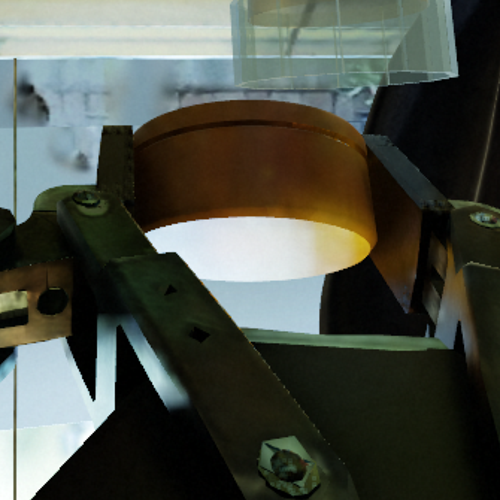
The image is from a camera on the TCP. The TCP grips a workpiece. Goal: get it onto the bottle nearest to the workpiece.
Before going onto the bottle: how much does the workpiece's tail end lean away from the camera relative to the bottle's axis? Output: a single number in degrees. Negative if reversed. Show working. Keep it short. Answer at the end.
If it were straight, the workpiece would be seen about 91° from end-on
It's seen about 66° from end-on
Its tail end leans 91 - 66 = 25° towards the camera, so its leading end points away from the camera
=> -25

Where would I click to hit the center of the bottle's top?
(340, 81)

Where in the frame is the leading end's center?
(240, 151)

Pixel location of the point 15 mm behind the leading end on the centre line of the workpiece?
(245, 213)

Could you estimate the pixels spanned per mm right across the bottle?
4.6

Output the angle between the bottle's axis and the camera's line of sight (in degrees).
86

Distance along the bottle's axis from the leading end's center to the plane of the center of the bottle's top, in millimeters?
15.3 mm

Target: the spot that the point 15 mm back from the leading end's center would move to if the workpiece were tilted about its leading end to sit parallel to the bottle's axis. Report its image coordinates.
(244, 217)

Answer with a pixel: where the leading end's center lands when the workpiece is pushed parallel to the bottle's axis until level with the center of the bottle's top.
(236, 85)
